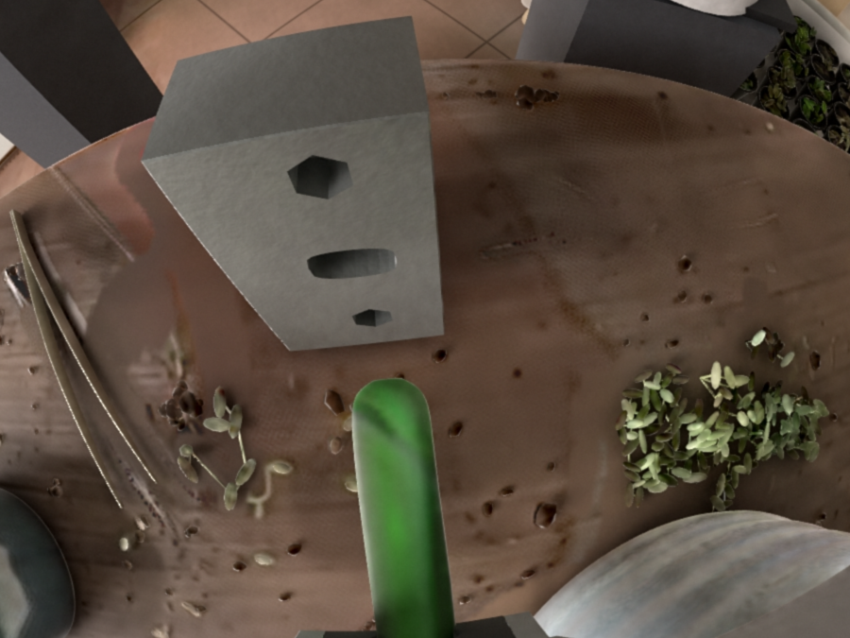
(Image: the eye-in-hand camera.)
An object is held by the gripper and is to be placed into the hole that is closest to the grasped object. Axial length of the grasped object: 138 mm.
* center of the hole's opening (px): [352, 264]
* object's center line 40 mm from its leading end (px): [406, 581]
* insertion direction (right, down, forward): [-0.09, -0.84, 0.53]
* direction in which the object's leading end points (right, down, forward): [-0.10, -0.84, 0.54]
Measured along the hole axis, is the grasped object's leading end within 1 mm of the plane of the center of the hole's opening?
no
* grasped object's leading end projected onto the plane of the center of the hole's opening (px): [377, 251]
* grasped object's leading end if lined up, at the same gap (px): [357, 390]
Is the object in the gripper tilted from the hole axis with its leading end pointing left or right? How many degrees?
left, 0.3°
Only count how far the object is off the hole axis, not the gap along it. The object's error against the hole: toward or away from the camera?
Toward
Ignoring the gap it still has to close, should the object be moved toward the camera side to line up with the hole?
No
